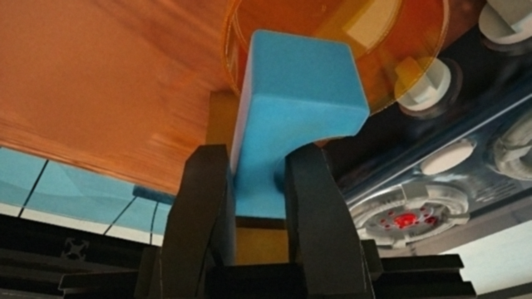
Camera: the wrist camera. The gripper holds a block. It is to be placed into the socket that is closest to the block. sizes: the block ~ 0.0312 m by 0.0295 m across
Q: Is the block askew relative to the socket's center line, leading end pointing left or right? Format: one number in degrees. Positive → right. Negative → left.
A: 1
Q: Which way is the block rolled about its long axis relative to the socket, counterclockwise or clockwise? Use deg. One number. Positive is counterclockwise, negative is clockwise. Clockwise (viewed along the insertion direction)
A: -1
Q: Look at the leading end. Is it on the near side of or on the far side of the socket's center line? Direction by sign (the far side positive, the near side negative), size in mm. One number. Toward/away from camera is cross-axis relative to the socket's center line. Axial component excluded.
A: -3.5
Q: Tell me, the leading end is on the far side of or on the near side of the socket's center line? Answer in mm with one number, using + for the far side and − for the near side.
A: -3.5
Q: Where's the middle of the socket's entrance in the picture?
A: (260, 197)
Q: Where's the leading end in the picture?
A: (265, 187)
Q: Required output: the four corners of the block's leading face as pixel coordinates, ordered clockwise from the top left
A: (230, 156), (296, 162), (302, 221), (227, 216)
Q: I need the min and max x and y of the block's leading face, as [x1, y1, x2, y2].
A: [227, 156, 302, 221]
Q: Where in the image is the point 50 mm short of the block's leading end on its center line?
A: (295, 103)
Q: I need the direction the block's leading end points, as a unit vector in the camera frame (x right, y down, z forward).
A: [-0.19, 0.61, 0.77]
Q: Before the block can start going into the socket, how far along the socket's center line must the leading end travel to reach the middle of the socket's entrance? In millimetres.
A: 14.8 mm
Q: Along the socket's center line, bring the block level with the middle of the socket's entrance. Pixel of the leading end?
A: (258, 203)
